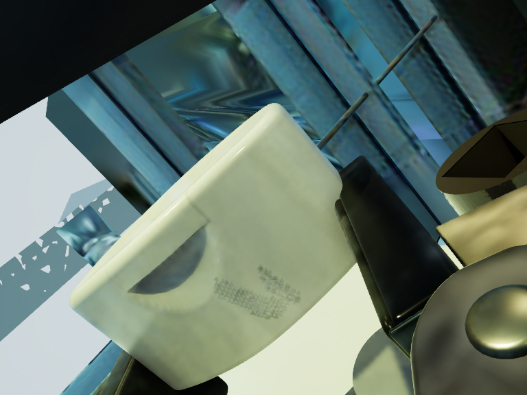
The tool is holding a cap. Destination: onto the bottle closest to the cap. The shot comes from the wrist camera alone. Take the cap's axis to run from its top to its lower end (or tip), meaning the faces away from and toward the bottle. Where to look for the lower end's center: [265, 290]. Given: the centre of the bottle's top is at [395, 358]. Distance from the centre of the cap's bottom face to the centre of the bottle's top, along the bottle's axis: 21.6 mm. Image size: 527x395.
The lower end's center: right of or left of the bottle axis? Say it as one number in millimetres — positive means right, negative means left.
-8.6
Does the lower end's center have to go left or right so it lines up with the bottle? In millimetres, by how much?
8.6 mm right
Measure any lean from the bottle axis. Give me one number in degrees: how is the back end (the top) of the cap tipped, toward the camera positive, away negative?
+4°
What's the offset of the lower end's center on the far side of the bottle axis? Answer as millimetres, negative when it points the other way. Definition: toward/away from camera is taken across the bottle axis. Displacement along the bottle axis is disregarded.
7.9
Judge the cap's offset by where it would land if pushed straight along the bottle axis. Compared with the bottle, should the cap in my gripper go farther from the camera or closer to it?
It should go closer to the camera.
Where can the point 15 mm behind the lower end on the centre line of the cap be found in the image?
[204, 232]
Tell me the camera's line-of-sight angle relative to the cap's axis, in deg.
67
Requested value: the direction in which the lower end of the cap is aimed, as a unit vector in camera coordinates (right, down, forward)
[0.67, 0.70, 0.24]
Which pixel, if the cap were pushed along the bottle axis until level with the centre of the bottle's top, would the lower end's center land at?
[341, 371]
